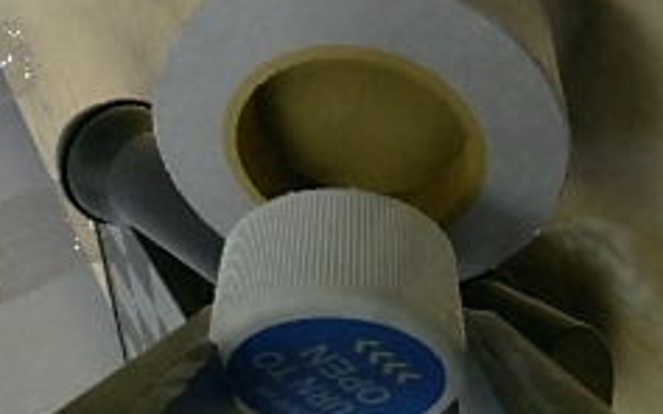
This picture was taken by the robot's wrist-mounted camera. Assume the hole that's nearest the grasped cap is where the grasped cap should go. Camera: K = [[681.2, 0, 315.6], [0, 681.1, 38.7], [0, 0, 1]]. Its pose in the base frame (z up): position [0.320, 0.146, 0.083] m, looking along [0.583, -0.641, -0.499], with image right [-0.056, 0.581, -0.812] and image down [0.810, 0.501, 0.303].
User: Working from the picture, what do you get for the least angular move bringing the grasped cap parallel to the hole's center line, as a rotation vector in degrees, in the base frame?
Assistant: [8, -1, 2]

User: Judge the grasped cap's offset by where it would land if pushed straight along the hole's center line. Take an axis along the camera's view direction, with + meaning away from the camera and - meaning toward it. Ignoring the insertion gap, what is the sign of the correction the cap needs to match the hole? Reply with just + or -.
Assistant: -

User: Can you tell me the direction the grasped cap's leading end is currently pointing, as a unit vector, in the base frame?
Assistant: [0.00, -0.79, -0.62]

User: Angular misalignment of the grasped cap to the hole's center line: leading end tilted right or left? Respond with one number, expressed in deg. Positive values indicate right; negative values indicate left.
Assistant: -8

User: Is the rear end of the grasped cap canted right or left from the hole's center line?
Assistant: Right

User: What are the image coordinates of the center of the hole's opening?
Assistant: (350, 156)

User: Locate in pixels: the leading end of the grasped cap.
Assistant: (338, 265)

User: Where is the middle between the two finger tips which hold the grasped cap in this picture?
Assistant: (340, 296)

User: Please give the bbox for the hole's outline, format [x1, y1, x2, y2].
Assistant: [235, 58, 471, 239]

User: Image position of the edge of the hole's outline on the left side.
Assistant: (235, 131)

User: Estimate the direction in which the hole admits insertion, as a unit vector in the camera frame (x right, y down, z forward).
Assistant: [0.18, -0.53, 0.83]

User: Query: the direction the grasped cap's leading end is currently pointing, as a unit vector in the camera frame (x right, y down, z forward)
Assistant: [0.05, -0.58, 0.81]

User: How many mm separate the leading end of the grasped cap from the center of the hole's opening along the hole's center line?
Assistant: 8.2 mm

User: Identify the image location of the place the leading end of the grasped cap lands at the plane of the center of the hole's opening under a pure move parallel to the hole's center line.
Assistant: (347, 218)

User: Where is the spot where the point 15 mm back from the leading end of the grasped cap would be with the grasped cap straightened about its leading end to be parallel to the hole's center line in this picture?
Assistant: (317, 372)
